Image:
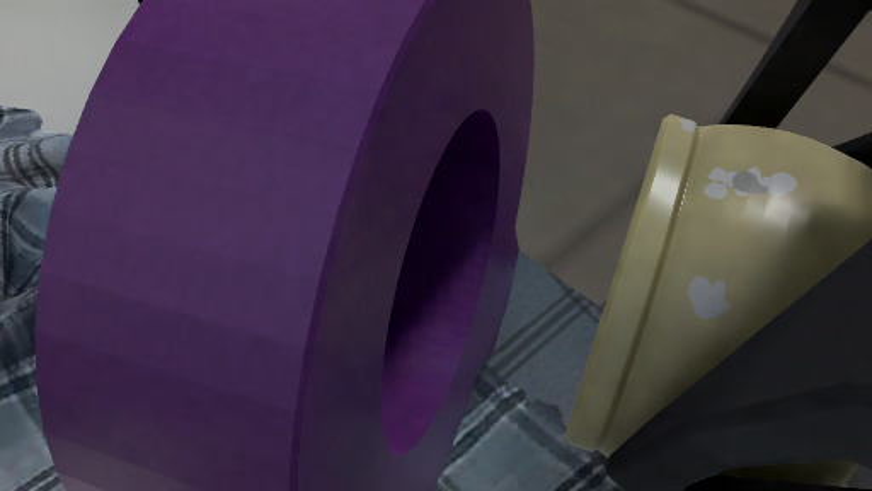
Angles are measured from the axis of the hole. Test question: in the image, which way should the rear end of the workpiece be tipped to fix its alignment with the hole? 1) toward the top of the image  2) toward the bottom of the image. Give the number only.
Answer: 1
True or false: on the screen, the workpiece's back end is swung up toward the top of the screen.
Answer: False
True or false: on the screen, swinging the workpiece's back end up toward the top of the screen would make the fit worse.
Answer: False
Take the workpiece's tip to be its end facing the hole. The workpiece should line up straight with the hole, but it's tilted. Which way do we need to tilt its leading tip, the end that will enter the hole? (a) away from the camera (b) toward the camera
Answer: a
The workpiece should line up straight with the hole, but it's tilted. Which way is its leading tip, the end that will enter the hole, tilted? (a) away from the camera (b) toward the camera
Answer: b
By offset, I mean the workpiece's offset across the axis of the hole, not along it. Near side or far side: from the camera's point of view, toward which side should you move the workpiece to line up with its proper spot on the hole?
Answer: Far side
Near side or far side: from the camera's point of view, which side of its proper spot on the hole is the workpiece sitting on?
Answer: Near side
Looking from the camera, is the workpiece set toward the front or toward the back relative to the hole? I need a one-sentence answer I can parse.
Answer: It is set toward the front.
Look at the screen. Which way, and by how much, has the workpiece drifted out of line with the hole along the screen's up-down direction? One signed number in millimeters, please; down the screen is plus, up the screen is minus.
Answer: -9.5 mm
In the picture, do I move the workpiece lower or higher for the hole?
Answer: Move it lower in the picture.
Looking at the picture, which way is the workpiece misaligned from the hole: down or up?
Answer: Up
